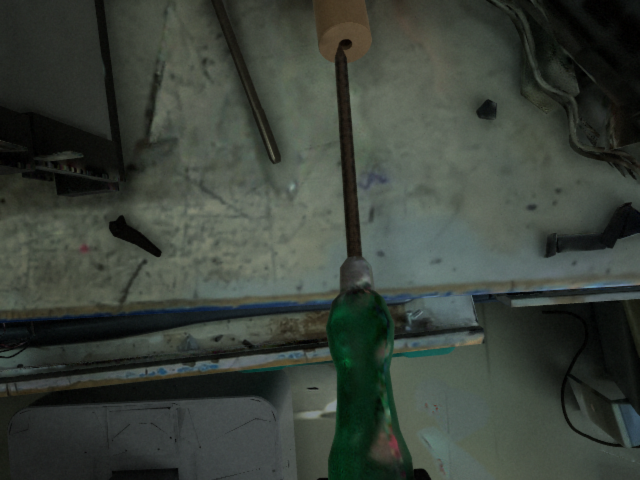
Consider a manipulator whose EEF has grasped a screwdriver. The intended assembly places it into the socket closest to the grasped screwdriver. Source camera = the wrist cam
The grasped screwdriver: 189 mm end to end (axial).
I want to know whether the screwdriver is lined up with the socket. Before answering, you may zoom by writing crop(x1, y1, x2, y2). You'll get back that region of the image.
crop(280, 0, 390, 110)
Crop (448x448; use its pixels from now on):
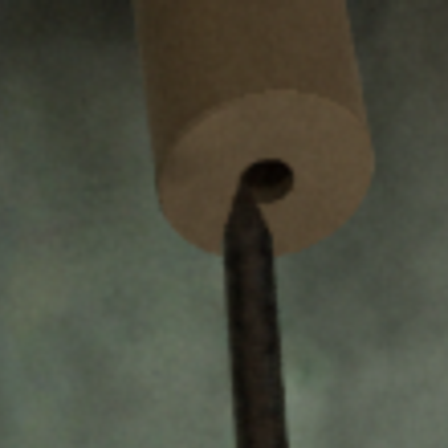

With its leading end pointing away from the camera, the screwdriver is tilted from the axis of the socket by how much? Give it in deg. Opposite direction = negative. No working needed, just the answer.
1

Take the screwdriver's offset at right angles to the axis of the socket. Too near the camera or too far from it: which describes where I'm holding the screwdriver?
Too near the camera.

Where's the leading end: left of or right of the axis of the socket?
left

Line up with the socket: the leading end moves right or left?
right

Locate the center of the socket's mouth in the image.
(265, 182)

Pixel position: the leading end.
(243, 192)

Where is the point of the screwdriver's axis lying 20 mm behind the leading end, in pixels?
(255, 357)

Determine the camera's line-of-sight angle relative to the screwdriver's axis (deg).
46°

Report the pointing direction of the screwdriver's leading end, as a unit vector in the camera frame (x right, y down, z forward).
[-0.04, -0.93, 0.38]

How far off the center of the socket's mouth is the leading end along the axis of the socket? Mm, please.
5.0 mm

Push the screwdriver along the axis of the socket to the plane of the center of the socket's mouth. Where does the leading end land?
(237, 152)

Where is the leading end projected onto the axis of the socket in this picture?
(271, 221)

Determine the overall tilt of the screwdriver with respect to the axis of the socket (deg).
3°
